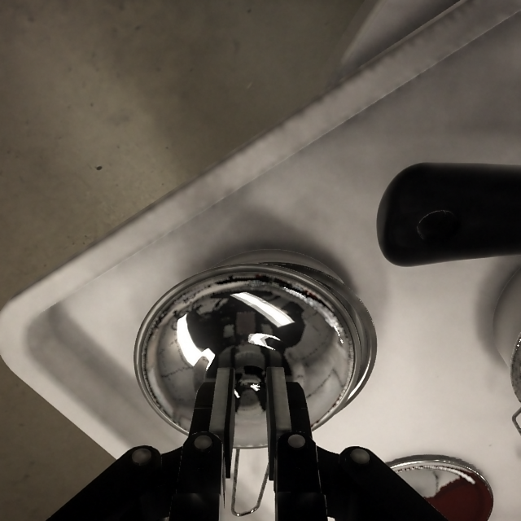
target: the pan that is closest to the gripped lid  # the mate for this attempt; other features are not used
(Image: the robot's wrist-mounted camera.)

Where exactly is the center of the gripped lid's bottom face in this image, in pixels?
(248, 362)

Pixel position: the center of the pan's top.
(270, 357)

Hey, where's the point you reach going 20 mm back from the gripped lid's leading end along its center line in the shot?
(249, 394)

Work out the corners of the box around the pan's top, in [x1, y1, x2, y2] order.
[162, 262, 377, 434]

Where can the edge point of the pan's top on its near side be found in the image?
(266, 262)

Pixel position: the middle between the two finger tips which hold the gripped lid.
(249, 388)

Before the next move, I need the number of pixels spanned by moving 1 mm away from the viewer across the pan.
1.7

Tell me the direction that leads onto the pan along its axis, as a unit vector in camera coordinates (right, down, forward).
[-0.03, -0.47, 0.88]

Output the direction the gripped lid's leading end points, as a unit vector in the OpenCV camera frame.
[-0.04, -0.44, 0.90]

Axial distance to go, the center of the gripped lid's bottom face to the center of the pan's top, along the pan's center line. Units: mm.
15.6 mm

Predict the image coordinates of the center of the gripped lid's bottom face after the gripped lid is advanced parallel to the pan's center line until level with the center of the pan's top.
(248, 340)

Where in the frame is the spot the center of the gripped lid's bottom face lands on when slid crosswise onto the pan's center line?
(271, 380)

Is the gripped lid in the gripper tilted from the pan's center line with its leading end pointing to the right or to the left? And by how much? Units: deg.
left, 1°

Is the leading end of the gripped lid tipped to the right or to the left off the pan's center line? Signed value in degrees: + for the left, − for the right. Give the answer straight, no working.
1

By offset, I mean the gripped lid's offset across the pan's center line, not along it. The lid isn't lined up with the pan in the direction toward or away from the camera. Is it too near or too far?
Too near

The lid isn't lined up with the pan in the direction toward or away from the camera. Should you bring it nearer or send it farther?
Farther

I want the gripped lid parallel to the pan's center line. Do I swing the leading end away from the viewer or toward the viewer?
toward

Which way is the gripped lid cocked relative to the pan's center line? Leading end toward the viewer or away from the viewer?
away
